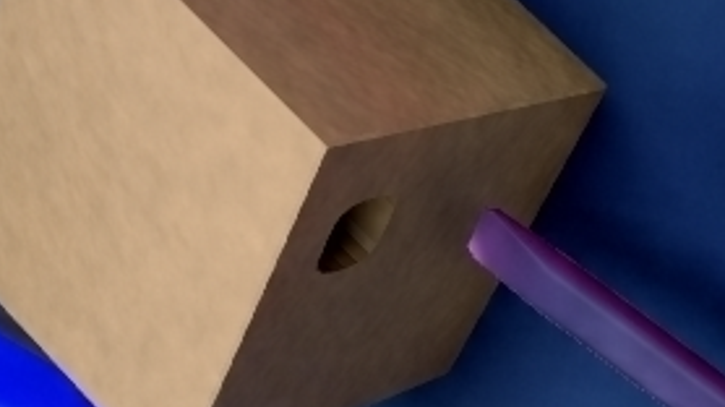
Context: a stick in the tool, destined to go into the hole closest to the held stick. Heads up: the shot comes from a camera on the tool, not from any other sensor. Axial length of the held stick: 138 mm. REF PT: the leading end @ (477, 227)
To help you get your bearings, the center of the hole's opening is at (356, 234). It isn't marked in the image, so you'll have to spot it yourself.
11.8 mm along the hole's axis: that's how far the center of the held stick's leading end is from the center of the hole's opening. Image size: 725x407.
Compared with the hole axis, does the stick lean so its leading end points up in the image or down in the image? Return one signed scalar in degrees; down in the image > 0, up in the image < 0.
7

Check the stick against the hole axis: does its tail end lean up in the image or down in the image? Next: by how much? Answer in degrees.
Up, 7°

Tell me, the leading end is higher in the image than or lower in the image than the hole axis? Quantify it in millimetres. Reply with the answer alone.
Higher, 10.5 mm

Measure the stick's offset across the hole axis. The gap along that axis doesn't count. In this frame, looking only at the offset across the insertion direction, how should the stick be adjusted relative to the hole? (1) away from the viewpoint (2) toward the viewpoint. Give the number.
1
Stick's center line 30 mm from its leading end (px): (678, 378)
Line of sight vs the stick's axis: 68°
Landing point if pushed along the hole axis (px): (410, 160)
